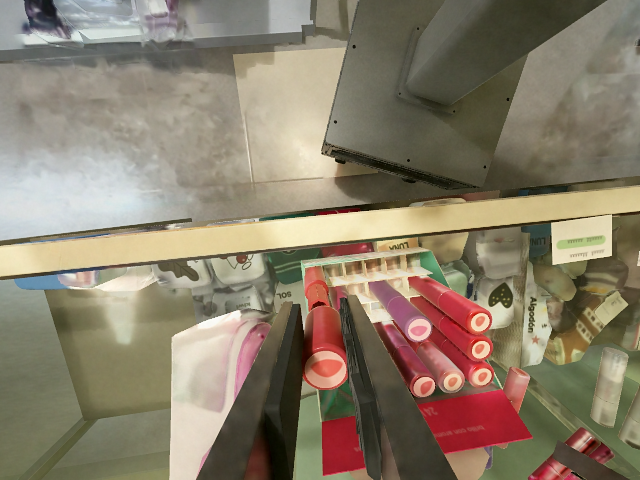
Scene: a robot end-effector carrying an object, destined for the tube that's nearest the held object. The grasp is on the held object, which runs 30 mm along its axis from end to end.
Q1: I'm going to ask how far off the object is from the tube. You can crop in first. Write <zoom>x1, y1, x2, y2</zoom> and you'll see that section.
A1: <zoom>260, 260, 390, 390</zoom>
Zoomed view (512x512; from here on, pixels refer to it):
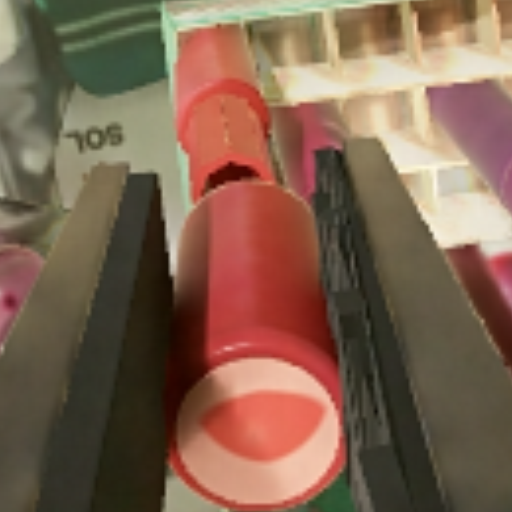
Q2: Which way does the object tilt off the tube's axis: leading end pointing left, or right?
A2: Right
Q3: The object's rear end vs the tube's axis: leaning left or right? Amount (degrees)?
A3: 4° left
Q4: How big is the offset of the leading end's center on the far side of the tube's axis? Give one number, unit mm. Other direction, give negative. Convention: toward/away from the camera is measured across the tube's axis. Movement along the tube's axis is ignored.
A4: -6
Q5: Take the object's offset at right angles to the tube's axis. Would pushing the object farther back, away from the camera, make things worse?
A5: No
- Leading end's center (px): [250, 246]
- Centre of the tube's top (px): [234, 193]
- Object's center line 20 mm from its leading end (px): [254, 355]
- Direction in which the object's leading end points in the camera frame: [0.00, -0.16, 0.99]
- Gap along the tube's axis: 26 mm
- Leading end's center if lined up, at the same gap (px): [250, 293]
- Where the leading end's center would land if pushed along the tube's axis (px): [234, 155]
